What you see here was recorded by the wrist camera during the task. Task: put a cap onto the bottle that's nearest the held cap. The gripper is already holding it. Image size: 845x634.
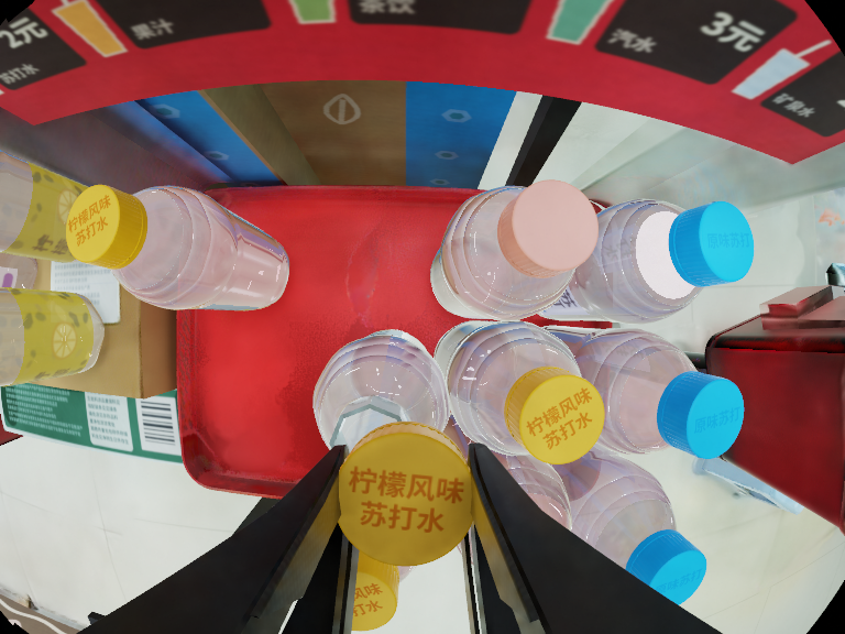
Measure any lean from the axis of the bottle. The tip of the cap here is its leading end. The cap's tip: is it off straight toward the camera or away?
Away, by 9°.

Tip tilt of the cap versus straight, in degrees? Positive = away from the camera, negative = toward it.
+9°

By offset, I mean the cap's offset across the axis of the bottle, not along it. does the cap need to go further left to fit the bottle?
yes

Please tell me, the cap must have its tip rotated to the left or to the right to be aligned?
To the left.

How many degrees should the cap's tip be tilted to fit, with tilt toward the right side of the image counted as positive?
-2°
